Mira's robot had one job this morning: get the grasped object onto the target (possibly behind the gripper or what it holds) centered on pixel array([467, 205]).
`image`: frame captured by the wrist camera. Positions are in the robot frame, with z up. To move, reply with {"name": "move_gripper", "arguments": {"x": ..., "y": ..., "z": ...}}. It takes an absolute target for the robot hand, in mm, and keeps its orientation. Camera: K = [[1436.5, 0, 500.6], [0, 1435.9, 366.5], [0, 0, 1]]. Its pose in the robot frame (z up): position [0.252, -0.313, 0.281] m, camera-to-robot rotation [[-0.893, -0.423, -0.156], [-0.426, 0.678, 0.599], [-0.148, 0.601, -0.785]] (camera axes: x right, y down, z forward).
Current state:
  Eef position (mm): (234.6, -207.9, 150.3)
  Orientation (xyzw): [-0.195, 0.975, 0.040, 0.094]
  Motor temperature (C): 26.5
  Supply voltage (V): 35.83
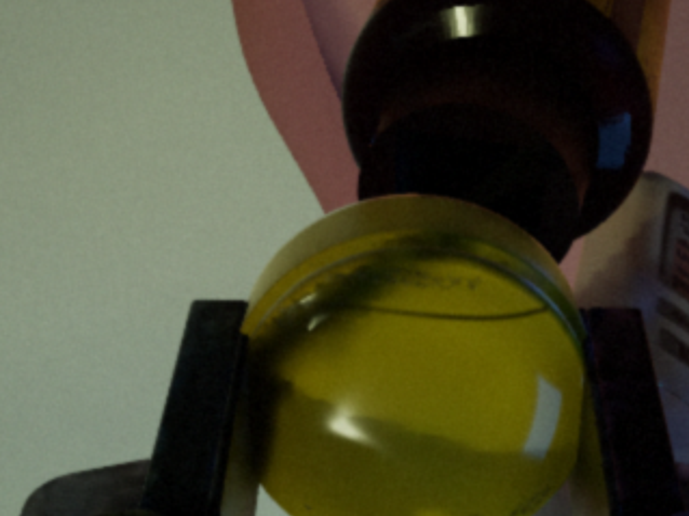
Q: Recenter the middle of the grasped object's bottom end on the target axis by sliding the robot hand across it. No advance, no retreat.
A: {"name": "move_gripper", "arguments": {"x": 233.2, "y": -204.3, "z": 150.3}}
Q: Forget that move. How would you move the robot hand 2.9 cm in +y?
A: {"name": "move_gripper", "arguments": {"x": 234.6, "y": -178.9, "z": 150.3}}
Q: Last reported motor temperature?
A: 26.5 C
